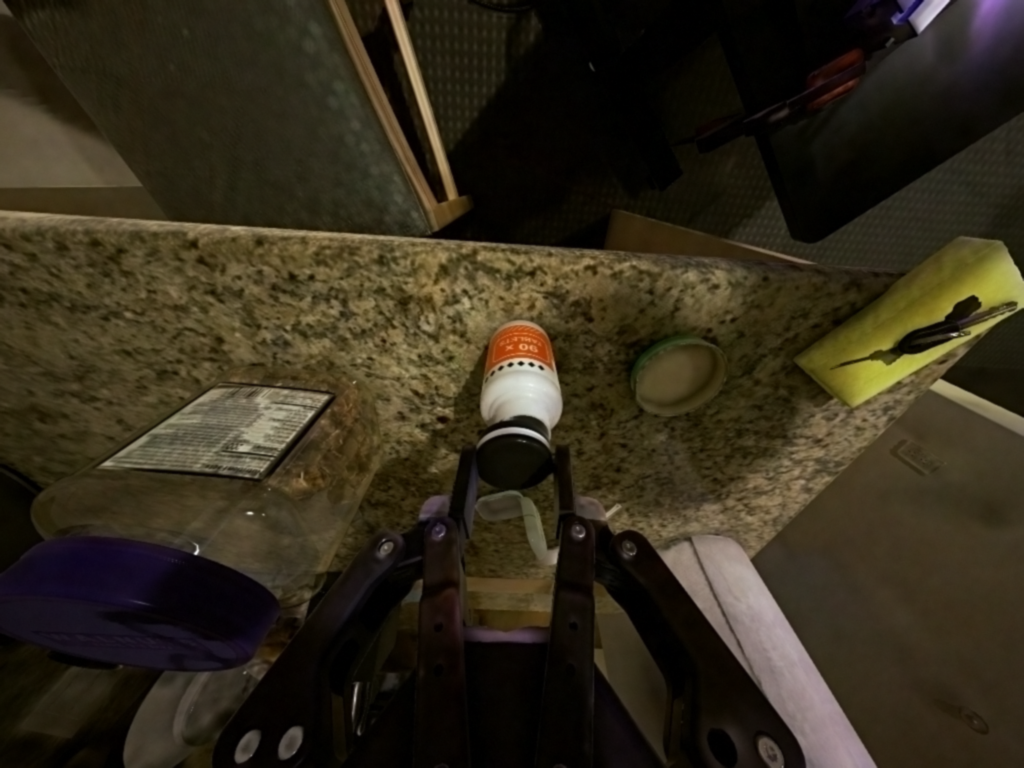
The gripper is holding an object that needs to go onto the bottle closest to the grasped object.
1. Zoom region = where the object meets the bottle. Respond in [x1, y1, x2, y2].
[420, 360, 570, 510]
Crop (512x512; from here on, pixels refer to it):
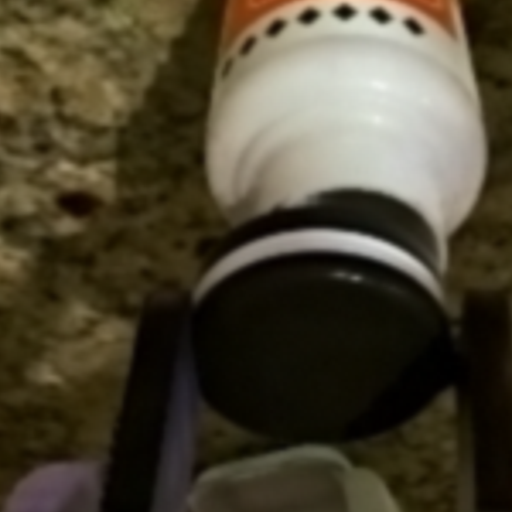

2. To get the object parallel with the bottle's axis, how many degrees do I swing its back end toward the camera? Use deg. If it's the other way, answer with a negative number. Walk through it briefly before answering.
Leading end at (318, 297)
10 mm back along its center line: (318, 346)
If it were straight, that would be at (318, 346)
The difference has a component of 0.7 px away from the camera
At about 4.48 px/mm, that's 0.7 / 4.48 = 0.2 mm
Its back end leans asin(0.2 / 10) = 1° that way, so its leading end points toward the camera
Answer: 1

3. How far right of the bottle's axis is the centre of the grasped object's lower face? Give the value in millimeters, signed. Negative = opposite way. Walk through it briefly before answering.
Leading end at (318, 297), bottle at (347, 258)
Gap along the axis ≈ 3.3 mm
Pushed straight on, it lands at (318, 282)
Its miss has a component of 29.1 px left
Scale that way ≈ 6.22 px/mm
Offset = 29.1 / 6.22 = 4.7 mm
Answer: -4.7

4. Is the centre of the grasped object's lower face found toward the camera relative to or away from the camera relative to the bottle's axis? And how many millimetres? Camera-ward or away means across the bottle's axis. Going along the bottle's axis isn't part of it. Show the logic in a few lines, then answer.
Leading end at (318, 297), bottle at (347, 258)
Gap along the axis ≈ 3.3 mm
Pushed straight on, it lands at (318, 282)
Its miss has a component of 23.5 px away from the camera
Scale that way ≈ 4.48 px/mm
Offset = 23.5 / 4.48 = 5.2 mm
Answer: away, 5.2 mm

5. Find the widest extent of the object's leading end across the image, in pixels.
252 px

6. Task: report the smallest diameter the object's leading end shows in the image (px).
175 px

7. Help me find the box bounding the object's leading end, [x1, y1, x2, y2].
[192, 203, 444, 378]

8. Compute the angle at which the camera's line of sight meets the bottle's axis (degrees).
44°

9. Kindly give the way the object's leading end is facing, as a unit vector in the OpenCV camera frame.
[0.00, -0.58, 0.82]

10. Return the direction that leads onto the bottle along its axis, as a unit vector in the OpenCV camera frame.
[0.01, -0.56, 0.83]

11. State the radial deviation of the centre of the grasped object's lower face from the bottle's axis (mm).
7.0 mm

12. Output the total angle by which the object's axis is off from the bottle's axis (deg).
1°
